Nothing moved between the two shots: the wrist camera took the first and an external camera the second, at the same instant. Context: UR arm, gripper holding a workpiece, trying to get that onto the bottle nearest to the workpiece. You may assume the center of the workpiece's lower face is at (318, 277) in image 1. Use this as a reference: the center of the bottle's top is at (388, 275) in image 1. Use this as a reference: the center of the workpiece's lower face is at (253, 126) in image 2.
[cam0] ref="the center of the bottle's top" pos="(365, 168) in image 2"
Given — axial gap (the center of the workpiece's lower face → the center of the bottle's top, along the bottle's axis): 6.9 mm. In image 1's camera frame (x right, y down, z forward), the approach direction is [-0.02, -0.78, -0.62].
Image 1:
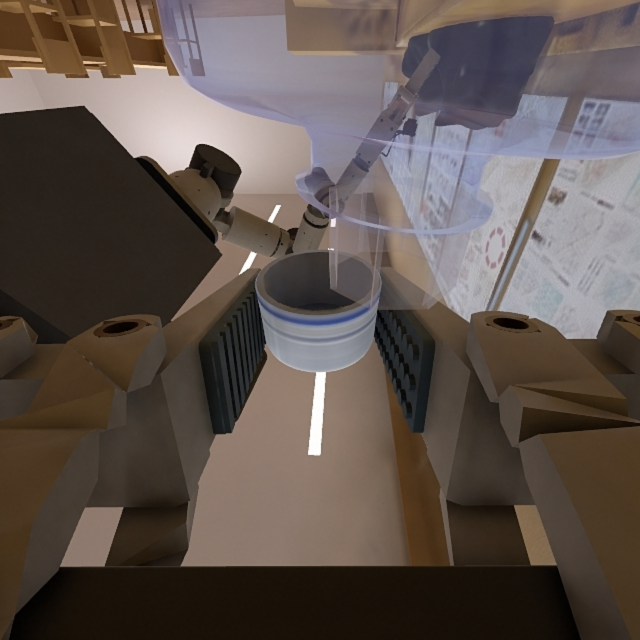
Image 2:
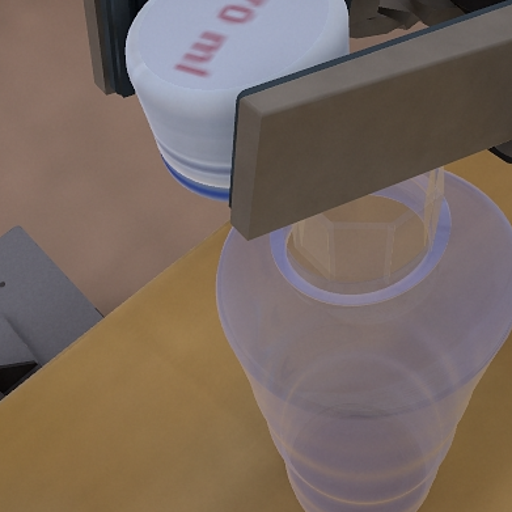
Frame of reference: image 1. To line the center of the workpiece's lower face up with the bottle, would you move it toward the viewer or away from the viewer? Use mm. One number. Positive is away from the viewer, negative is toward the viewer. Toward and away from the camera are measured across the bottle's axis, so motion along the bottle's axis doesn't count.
-9.6
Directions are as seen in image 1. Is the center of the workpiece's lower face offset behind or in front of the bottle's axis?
behind
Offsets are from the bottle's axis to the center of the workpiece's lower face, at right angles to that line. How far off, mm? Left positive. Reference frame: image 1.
17.2 mm
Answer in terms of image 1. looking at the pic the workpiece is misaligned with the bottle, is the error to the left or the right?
to the left
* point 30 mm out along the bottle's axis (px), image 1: (375, 366)
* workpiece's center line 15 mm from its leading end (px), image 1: (319, 320)
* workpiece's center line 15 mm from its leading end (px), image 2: (237, 54)
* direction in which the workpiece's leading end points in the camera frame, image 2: [0.19, 0.45, 0.87]
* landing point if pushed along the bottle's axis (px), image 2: (258, 154)
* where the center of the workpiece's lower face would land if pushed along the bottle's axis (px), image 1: (317, 253)
